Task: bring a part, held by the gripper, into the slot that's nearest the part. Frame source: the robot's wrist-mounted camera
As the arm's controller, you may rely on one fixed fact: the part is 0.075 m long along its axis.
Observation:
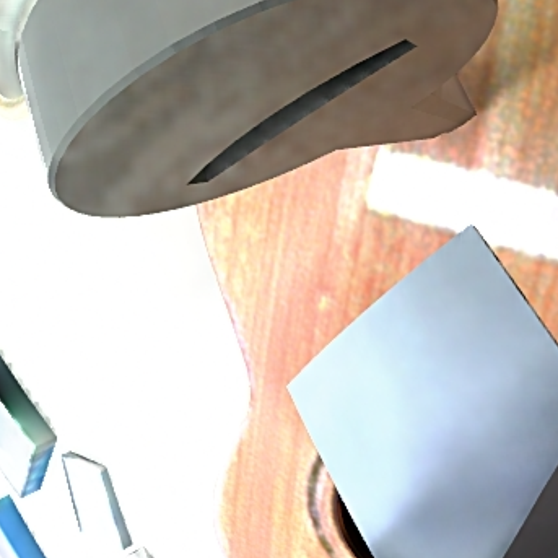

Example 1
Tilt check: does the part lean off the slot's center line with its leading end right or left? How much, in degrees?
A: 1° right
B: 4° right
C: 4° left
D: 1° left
C
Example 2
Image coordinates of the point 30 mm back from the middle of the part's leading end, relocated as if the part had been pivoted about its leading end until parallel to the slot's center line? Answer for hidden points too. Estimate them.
(472, 515)
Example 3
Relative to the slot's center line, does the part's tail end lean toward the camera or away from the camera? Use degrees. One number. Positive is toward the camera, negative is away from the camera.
25
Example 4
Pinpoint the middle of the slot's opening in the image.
(284, 119)
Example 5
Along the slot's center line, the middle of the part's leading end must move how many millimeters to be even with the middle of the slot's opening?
26.9 mm
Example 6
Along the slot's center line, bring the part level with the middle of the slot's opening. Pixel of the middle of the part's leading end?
(283, 121)
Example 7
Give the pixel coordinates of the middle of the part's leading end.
(370, 314)
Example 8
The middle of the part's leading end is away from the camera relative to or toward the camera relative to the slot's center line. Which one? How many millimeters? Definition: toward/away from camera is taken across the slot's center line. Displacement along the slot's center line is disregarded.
away, 0.6 mm
